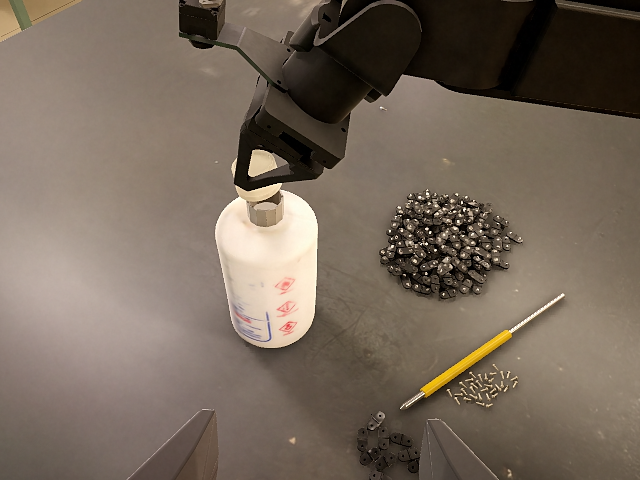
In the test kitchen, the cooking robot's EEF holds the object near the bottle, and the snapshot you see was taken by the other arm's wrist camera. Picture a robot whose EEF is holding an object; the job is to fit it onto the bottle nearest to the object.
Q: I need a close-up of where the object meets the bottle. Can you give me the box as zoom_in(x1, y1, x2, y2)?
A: zoom_in(210, 140, 310, 240)
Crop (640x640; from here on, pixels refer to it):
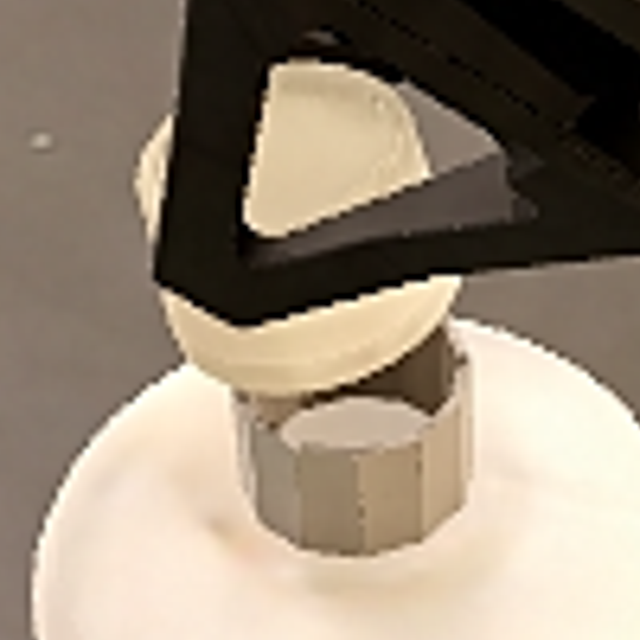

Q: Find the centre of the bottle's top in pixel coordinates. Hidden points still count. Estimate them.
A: (350, 368)

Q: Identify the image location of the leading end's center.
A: (318, 292)

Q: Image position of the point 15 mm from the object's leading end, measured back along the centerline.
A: (292, 209)

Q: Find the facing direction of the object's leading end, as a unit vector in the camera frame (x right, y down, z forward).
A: [0.14, 0.65, 0.75]

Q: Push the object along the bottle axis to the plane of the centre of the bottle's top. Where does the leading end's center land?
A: (320, 325)

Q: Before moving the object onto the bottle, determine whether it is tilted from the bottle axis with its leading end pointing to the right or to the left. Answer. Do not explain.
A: Right

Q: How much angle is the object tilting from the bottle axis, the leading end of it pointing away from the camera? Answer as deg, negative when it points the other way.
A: -2.5

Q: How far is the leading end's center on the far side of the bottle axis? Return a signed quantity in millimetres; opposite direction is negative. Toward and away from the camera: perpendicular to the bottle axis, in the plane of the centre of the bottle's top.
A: +8
